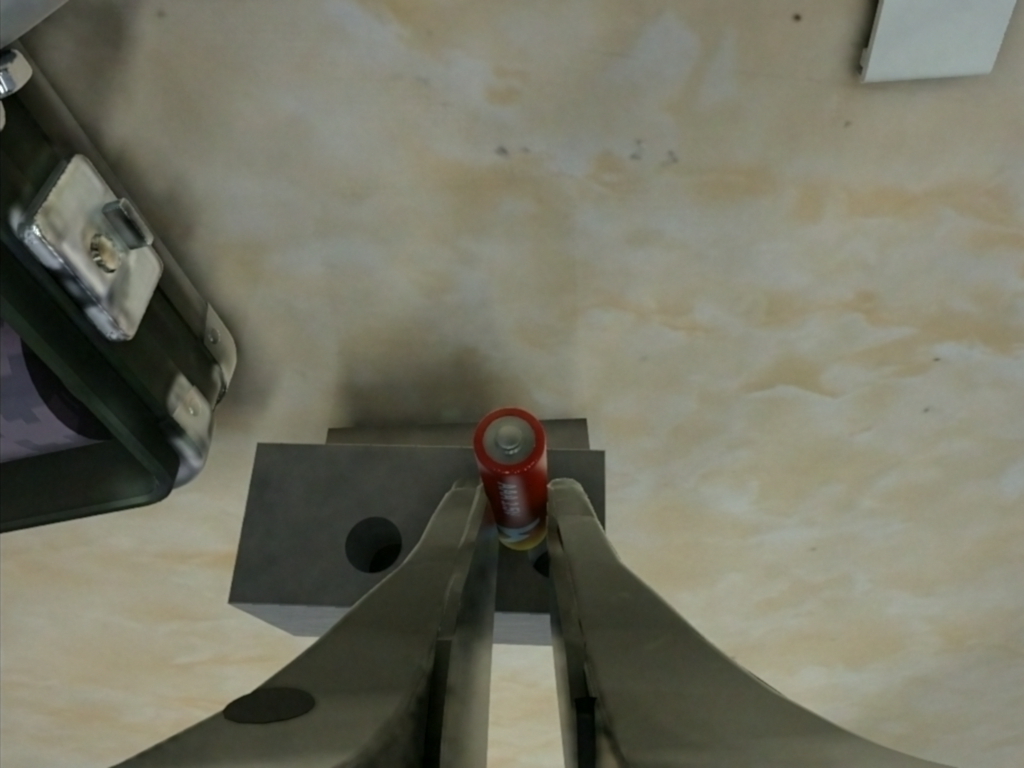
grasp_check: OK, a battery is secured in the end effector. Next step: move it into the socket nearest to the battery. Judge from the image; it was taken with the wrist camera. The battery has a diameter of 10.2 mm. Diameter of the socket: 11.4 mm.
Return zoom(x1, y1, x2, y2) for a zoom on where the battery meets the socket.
zoom(380, 440, 610, 670)
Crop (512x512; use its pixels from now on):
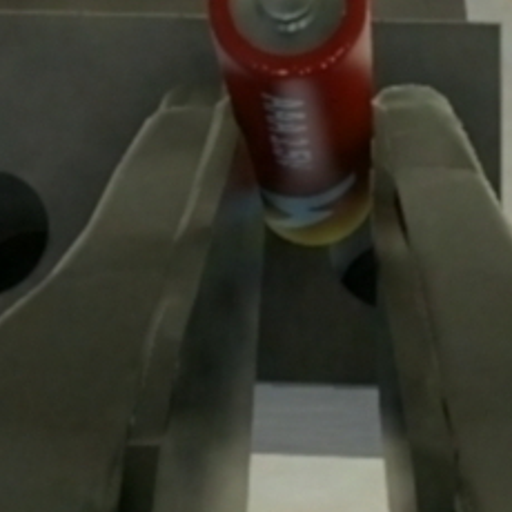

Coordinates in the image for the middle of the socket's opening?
(394, 245)

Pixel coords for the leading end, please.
(314, 187)

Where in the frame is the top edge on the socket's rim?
(392, 181)

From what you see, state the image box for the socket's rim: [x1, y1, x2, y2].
[329, 182, 459, 310]

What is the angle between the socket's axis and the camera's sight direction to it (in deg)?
13°

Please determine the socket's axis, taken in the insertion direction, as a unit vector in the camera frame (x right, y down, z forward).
[0.05, 0.42, 0.91]

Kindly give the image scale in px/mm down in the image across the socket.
11.3

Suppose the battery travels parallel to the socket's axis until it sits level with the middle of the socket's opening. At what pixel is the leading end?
(319, 216)

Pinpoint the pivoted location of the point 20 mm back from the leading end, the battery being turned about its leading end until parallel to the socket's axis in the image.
(302, 115)

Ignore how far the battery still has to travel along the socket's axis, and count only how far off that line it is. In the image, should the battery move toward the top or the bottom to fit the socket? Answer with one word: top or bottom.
bottom

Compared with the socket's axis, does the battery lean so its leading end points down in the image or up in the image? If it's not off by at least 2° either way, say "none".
none
